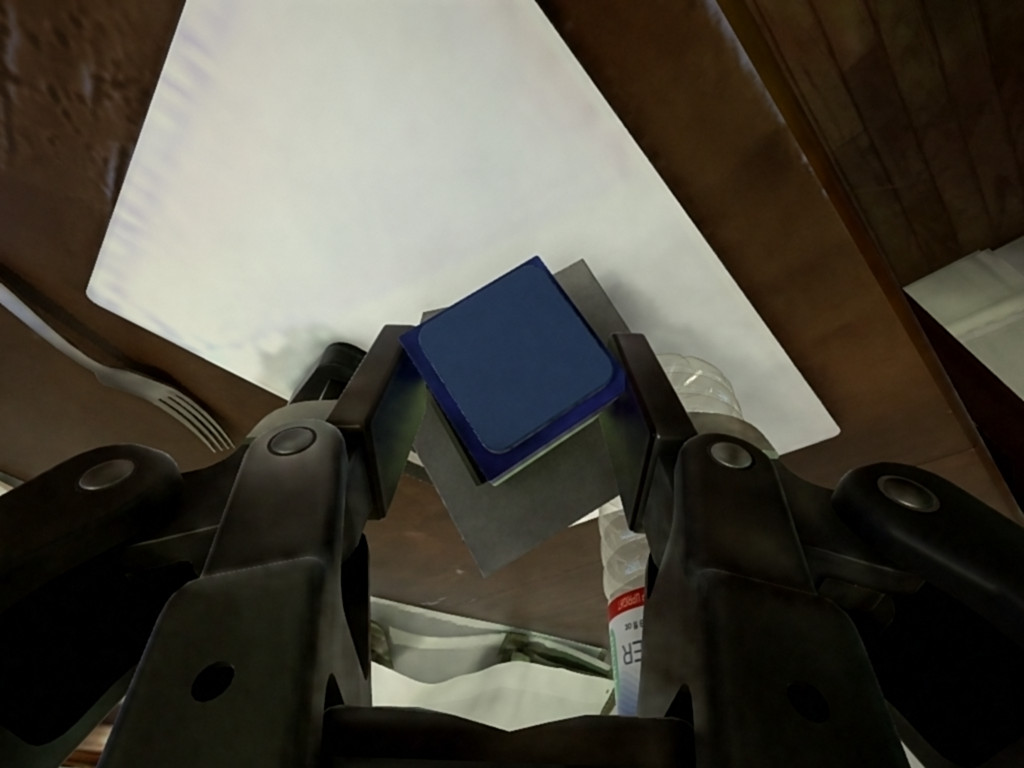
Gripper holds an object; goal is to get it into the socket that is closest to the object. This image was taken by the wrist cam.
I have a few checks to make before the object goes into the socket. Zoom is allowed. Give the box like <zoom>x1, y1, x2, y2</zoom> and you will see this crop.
<zoom>310, 190, 690, 570</zoom>
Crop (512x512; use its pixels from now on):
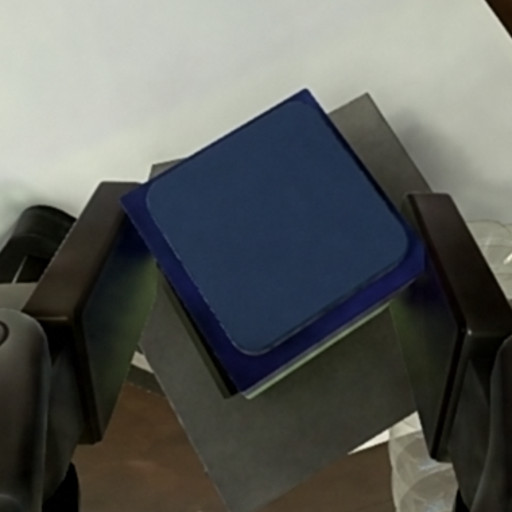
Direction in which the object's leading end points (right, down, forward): [-0.01, 0.25, 0.97]

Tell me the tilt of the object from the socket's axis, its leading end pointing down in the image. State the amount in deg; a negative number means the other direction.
4

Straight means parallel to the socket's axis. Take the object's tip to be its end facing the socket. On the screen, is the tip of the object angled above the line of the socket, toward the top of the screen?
No

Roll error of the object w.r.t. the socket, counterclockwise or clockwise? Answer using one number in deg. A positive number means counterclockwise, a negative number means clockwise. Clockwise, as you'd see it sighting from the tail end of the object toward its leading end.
3

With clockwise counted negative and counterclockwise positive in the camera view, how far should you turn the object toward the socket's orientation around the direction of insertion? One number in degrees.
-3°

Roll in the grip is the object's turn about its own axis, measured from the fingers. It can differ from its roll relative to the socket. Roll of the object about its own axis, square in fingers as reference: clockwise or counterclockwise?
Counterclockwise

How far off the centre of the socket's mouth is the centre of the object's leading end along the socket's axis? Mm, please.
Can't tell exactly from nearly end-on: roughly 0 to 5 mm. A look from the side would help.
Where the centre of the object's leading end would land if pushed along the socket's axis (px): (272, 287)
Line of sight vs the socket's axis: 8 deg
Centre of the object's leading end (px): (272, 286)
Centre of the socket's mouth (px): (256, 284)
